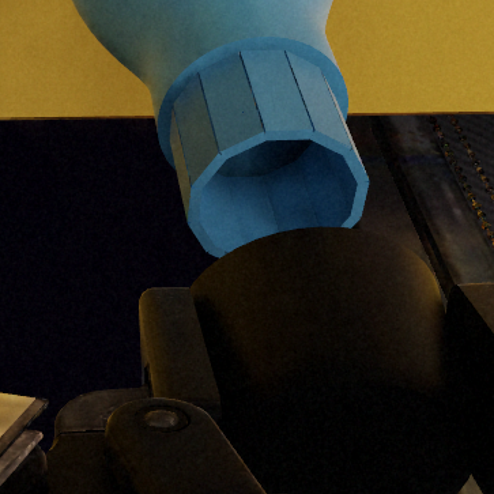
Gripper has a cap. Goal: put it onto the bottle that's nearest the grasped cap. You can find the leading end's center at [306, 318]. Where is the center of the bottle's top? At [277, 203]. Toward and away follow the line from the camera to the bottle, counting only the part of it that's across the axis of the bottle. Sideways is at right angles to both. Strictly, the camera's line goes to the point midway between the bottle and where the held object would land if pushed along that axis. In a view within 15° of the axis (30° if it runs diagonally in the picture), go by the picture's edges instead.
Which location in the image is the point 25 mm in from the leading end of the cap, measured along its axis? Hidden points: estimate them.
[333, 459]

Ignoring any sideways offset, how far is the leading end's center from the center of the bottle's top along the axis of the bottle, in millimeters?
38 mm

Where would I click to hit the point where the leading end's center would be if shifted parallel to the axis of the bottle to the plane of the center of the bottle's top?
[258, 161]

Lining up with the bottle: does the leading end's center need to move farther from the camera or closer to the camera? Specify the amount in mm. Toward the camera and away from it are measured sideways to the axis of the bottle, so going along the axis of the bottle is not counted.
Farther, 10 mm

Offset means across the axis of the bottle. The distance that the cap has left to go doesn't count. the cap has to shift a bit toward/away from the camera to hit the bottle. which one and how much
away, 10 mm

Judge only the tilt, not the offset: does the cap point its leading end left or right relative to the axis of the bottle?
Right
